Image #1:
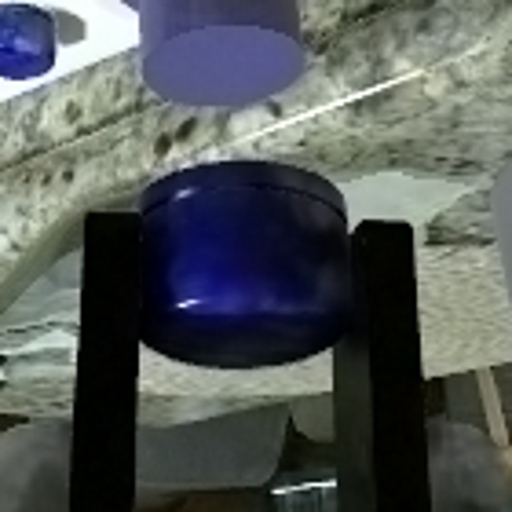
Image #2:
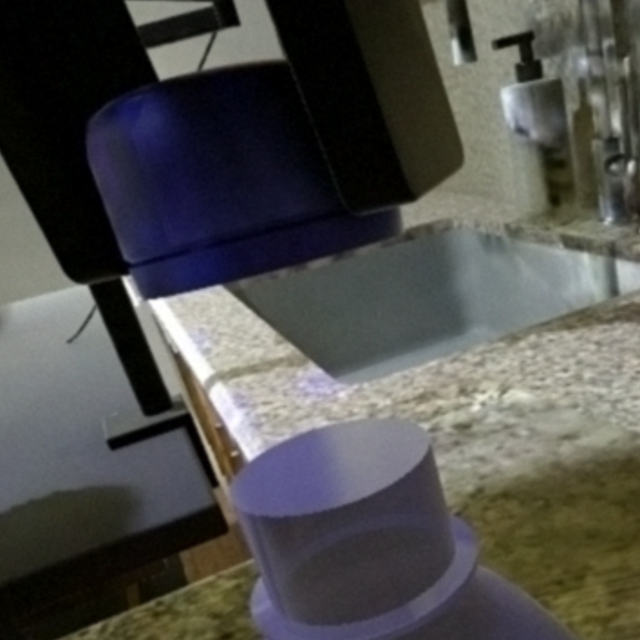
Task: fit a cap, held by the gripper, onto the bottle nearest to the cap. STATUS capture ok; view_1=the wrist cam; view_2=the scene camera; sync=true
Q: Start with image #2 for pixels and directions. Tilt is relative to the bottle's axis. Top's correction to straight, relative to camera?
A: 8° toward the camera.

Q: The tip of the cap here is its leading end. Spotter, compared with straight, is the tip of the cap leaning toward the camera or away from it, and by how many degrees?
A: Toward the camera, 8°

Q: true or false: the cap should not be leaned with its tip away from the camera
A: false

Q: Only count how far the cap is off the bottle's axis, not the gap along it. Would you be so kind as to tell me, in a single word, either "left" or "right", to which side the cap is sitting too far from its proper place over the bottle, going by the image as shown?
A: right

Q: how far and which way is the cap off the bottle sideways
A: 1.3 mm right

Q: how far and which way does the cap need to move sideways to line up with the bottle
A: 1.3 mm left

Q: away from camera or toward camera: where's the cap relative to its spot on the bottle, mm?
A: away from camera, 2.0 mm

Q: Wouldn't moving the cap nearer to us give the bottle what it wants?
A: Yes

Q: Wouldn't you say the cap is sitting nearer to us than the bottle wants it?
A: No
